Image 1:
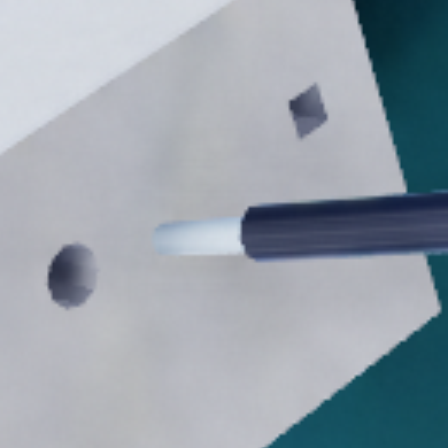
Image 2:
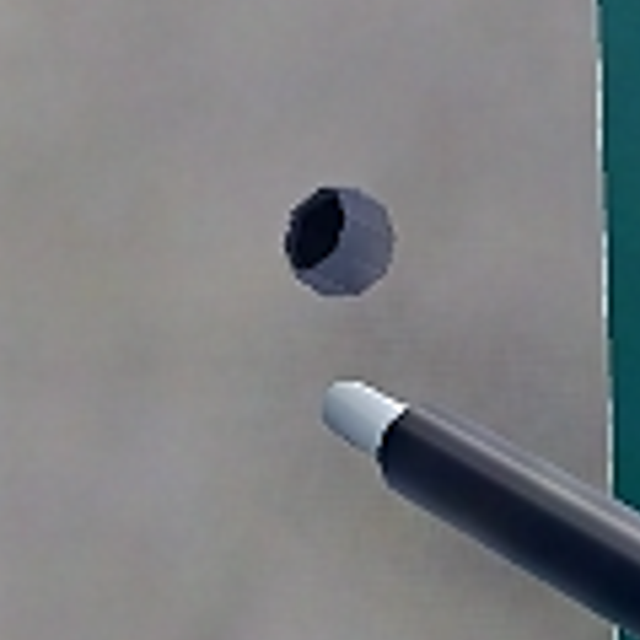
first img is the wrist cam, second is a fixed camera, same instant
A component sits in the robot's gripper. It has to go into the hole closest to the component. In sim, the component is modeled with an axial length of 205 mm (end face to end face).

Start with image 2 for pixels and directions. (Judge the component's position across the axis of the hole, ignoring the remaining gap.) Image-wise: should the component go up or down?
Up
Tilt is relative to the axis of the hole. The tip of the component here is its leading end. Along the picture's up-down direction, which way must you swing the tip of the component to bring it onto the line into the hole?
Downward
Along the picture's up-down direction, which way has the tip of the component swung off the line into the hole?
Upward
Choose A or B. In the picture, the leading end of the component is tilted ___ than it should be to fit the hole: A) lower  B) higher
B
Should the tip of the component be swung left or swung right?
It should be swung right.
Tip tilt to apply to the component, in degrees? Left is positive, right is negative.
-9°
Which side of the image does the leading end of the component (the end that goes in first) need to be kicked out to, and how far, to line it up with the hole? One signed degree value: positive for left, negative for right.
-9°
